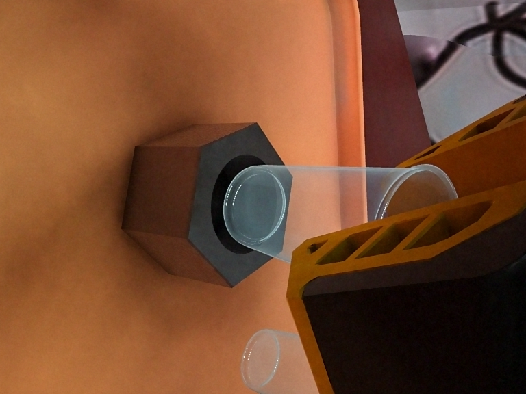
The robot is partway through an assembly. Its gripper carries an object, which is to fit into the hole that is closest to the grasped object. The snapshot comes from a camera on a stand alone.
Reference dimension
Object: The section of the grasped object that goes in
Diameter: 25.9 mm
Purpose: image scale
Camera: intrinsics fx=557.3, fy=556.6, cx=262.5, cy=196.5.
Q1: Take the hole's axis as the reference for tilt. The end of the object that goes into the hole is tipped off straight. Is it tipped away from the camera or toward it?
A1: away

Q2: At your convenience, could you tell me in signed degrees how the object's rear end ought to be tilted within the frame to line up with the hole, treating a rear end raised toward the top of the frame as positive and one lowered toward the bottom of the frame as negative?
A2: +4°

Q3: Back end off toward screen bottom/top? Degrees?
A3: Toward screen bottom, 4°
